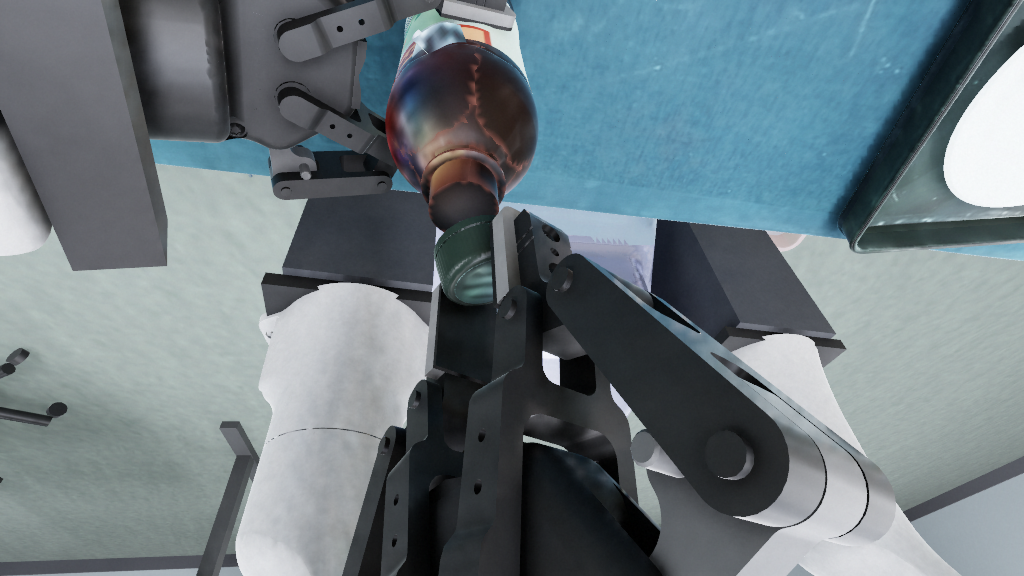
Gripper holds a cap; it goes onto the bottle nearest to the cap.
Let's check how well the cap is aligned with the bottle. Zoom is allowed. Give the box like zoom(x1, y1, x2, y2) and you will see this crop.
zoom(380, 140, 540, 300)
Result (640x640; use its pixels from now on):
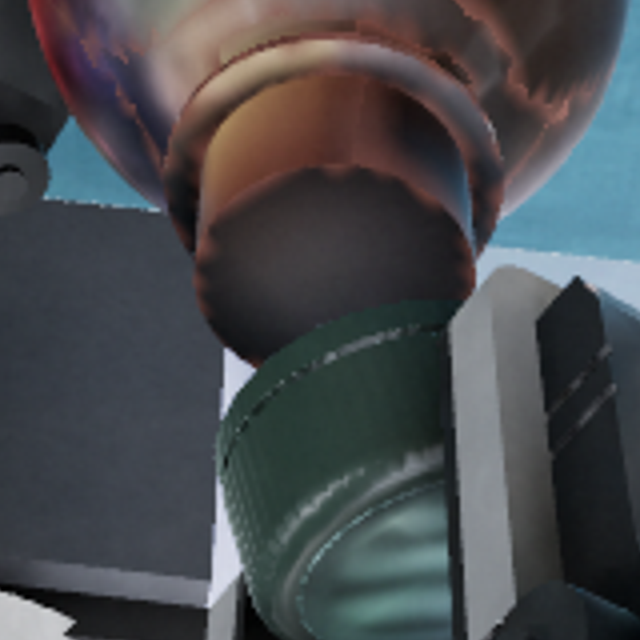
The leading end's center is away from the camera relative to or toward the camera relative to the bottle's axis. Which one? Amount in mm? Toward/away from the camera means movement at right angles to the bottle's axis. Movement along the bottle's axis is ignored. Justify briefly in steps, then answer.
Leading end at (383, 418), bottle at (336, 283)
Gap along the axis ≈ 19.1 mm
Pushed straight on, it lands at (378, 277)
Its miss has a component of 6.0 px toward the camera
Scale that way ≈ 9.0 px/mm
Offset = 6.0 / 9.0 = 0.7 mm
=> toward, 0.7 mm
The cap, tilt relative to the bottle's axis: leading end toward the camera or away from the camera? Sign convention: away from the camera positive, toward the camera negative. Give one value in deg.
-10
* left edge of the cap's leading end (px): (213, 457)
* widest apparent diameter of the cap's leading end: 346 px
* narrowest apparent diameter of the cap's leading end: 208 px
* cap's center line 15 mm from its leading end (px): (438, 562)
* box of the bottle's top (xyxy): [192, 163, 476, 391]
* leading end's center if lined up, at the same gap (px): (336, 425)
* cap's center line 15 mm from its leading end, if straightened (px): (386, 547)
